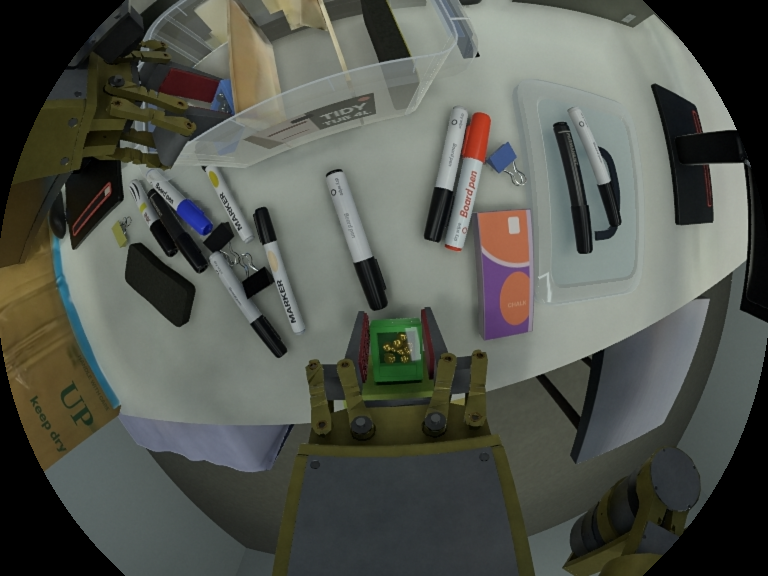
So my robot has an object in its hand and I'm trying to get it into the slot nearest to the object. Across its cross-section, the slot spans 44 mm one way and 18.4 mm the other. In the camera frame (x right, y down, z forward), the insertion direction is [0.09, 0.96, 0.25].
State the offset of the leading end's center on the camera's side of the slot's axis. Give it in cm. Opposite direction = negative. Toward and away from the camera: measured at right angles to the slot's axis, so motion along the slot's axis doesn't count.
-0.23
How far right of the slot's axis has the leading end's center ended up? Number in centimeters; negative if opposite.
-0.02
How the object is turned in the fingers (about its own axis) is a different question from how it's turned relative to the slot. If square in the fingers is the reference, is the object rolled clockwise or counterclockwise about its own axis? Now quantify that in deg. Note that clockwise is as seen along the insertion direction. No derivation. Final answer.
0.8° clockwise
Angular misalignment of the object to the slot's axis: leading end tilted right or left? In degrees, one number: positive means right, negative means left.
-1.0
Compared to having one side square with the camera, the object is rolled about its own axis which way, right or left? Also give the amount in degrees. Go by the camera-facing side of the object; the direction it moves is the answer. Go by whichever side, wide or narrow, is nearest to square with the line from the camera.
1.4° left
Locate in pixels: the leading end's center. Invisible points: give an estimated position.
(398, 376)
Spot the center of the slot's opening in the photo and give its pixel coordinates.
(398, 378)
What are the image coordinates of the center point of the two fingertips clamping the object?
(395, 321)
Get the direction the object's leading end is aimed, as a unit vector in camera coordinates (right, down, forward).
[0.07, 0.96, 0.26]
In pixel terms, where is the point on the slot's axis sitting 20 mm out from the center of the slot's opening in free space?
(397, 359)
